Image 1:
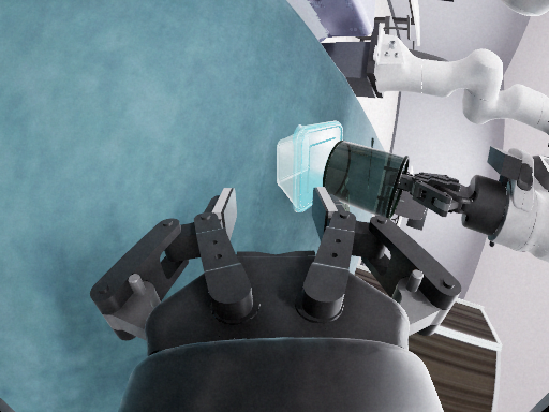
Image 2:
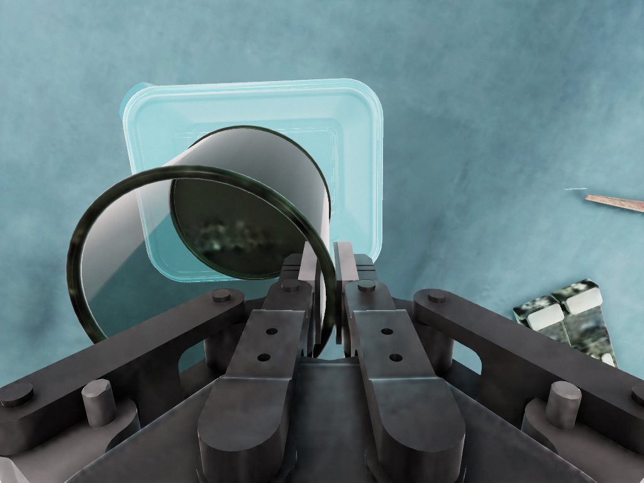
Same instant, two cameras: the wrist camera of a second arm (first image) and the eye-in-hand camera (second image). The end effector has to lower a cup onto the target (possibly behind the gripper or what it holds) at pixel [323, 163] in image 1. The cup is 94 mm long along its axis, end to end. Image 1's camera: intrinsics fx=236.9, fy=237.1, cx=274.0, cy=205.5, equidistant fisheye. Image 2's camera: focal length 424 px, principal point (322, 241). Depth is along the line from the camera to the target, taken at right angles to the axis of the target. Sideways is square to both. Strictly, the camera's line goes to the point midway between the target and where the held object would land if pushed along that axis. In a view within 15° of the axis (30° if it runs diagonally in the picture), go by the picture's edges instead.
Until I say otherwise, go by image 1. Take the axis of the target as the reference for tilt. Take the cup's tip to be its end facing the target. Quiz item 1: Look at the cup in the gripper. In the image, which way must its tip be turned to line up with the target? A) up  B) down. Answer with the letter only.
B
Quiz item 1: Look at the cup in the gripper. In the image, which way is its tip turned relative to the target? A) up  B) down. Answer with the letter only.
A
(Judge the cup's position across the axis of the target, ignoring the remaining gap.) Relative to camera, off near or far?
Near
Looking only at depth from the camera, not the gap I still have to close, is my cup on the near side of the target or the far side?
It's on the near side.
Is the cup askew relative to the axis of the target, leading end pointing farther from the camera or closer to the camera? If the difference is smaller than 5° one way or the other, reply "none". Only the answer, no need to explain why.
none
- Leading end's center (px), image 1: (336, 169)
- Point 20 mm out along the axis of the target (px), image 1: (336, 165)
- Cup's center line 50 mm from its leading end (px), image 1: (369, 179)
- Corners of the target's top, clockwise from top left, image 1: (309, 146), (336, 137), (334, 176), (307, 194)
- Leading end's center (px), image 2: (250, 207)
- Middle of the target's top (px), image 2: (259, 190)
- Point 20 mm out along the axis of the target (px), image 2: (254, 198)
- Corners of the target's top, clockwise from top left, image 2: (170, 134), (336, 127), (340, 240), (188, 247)
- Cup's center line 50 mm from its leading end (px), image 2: (230, 245)
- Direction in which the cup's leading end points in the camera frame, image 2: [0.02, -0.40, 0.92]
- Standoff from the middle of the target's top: 21.8 mm
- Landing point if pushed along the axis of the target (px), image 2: (256, 197)
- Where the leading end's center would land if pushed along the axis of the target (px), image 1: (322, 166)
